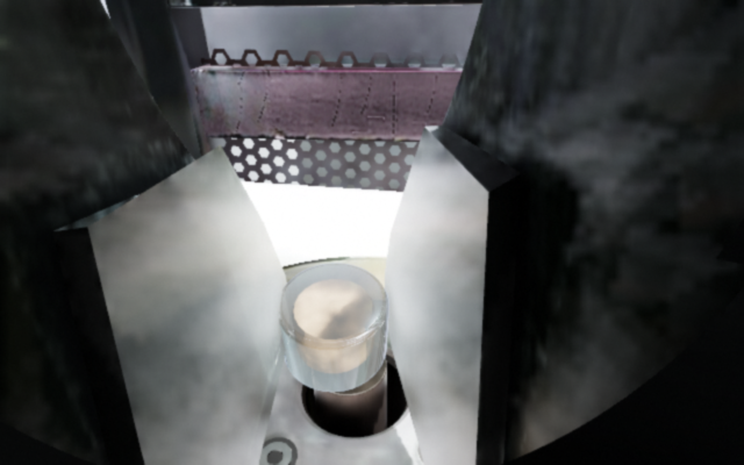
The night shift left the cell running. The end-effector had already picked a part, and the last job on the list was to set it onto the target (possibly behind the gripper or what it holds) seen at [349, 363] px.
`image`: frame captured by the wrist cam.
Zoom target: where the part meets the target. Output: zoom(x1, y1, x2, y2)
zoom(230, 230, 440, 440)
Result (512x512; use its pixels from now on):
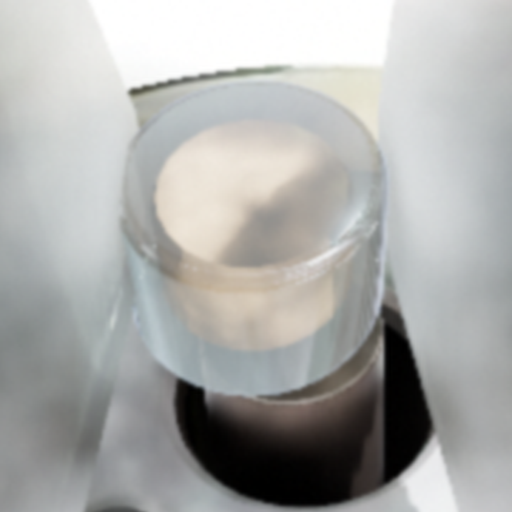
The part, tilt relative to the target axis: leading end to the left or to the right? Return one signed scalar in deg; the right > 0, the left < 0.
-0.6
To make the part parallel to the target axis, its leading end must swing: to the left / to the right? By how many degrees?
0.6° right
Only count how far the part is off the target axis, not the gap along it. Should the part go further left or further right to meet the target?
right
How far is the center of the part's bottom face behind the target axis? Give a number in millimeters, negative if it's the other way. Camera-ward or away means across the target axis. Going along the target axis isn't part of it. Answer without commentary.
1.9
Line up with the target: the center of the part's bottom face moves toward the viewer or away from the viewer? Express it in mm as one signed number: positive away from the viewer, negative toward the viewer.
-1.9
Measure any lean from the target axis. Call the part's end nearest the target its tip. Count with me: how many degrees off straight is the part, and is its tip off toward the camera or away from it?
9.8 degrees, away from the camera.
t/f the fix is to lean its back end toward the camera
false
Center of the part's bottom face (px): (258, 284)
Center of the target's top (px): (291, 326)
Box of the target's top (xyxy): [198, 261, 384, 402]
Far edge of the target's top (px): (286, 261)
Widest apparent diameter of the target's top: 186 px
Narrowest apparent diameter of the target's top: 140 px
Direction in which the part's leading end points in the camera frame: [-0.02, 0.77, 0.63]
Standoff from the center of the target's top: 4.3 mm
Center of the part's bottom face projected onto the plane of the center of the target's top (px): (260, 315)
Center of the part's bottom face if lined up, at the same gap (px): (290, 295)
